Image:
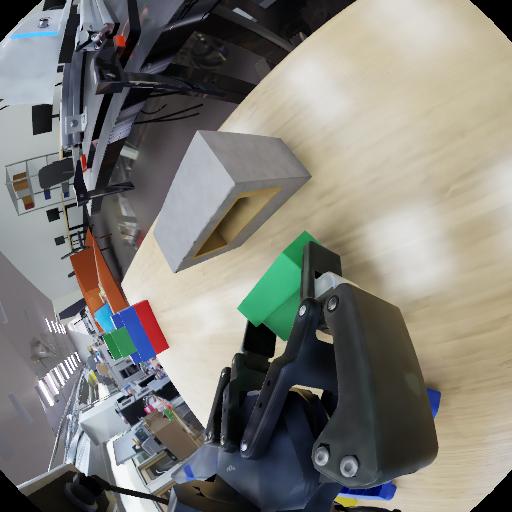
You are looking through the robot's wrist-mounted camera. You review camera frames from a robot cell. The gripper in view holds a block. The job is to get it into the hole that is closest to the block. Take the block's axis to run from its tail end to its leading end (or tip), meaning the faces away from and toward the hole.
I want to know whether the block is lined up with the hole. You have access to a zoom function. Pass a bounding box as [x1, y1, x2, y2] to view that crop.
[130, 170, 320, 360]
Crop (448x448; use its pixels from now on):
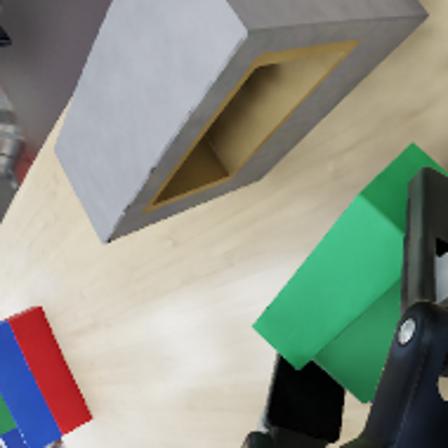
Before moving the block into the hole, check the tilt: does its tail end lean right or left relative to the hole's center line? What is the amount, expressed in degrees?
right, 14.9°
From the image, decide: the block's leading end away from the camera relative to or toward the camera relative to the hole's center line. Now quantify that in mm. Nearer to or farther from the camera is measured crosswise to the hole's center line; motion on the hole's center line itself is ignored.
away, 2 mm
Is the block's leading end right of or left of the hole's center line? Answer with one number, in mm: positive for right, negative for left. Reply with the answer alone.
+4
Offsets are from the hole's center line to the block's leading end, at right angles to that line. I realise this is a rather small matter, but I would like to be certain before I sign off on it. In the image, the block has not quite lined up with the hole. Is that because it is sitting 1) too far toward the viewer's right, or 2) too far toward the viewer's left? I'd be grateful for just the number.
1
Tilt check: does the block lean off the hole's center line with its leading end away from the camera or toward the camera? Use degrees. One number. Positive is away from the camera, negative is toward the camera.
+0.9
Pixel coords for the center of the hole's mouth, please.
[240, 133]
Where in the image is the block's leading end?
[326, 241]
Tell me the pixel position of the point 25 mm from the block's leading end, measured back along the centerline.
[396, 304]
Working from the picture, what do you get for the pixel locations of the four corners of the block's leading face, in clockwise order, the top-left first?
[357, 193], [413, 140], [306, 271], [249, 327]
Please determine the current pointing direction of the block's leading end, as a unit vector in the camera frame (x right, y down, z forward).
[-0.73, -0.66, 0.14]
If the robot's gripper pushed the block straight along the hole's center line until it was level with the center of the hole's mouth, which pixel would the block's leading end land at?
[252, 127]
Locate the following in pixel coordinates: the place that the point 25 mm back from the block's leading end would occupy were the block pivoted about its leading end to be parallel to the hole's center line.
[377, 320]
